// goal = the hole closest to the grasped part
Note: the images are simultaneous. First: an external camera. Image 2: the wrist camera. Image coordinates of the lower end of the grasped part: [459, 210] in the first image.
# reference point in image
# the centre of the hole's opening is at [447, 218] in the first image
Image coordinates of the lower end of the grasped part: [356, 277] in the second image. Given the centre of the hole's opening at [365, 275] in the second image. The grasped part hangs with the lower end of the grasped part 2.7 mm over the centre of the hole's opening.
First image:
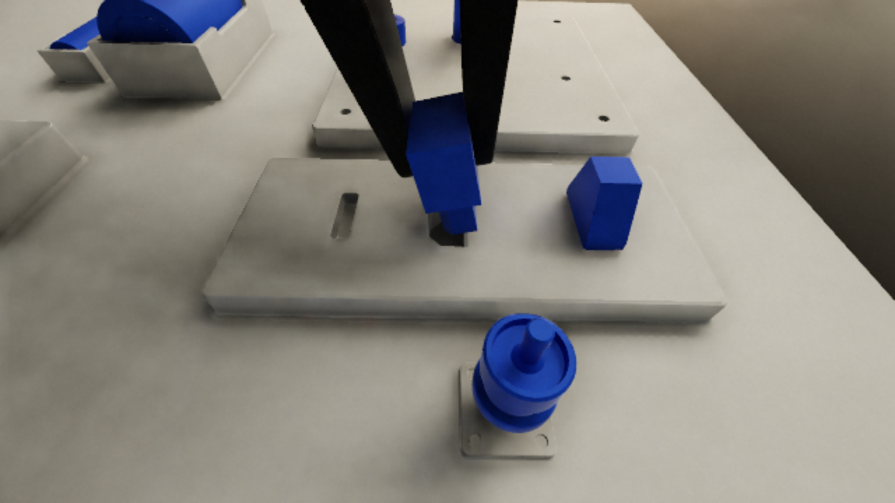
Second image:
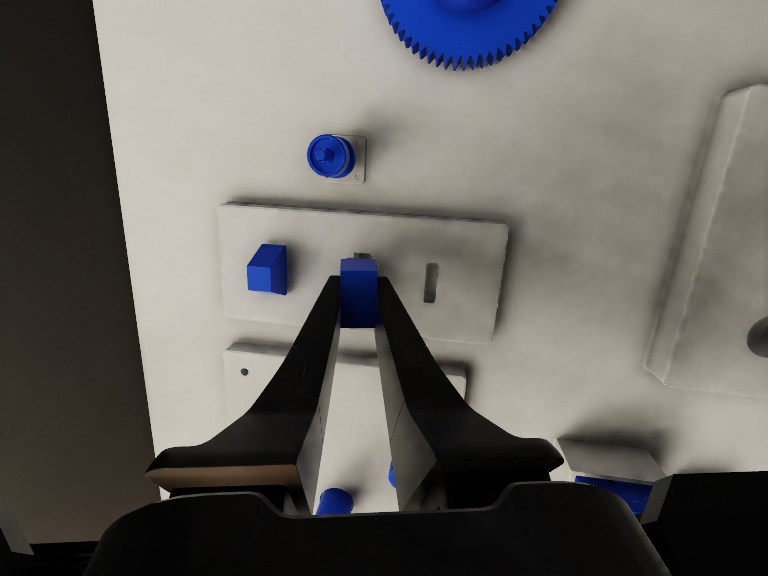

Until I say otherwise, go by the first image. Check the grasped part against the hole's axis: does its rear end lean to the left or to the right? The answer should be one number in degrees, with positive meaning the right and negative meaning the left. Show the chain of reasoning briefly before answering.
Leading end at [459, 210]
20 mm back along its center line: [443, 142]
If it were straight, that would be at [464, 143]
The difference has a component of 20.7 px to the left
At about 4.65 px/mm, that's 20.7 / 4.65 = 4.5 mm
Its rear end leans asin(4.5 / 20) = 13° that way, so its leading end points to the right
Answer: -13
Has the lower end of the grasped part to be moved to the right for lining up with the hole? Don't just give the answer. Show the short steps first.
Leading end at [459, 210], hole at [447, 218]
Gap along the axis ≈ 2.7 mm
Pushed straight in, it lands at [459, 217]
Its miss has a component of 11.4 px to the right
Scale that way ≈ 3.83 px/mm
Offset = 11.4 / 3.83 = 3.0 mm
Answer: No
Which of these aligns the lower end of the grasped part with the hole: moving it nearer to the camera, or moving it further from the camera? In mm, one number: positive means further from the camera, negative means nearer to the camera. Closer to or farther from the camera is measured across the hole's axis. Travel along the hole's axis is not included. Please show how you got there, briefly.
The first image: leading end at [459, 210], hole at [447, 218]
The second image: leading end at [356, 277], hole at [365, 275]
Let g be the gap along the axis, d the offset away from the first image's camera, and s the offset to the right in the first image
s ≈ 3.0 mm
In the first image it looks 2.2 mm out along the axis: 0.7 g + 0.71 d - 0.02 s = 2.2
In the second image it looks 2.7 mm out along the axis: 0.3 g + 0.83 d + 0.47 s = 2.7
Solving: g = 2.6 mm, d = 0.6 mm
Answer: -0.6
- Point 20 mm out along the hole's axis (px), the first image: [450, 154]
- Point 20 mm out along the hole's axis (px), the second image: [355, 289]
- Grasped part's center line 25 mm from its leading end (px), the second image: [358, 299]
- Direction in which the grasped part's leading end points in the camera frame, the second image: [-0.09, -0.33, 0.94]
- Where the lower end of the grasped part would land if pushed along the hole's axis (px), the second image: [357, 276]
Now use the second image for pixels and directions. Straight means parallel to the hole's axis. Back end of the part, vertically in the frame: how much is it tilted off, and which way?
3°, down
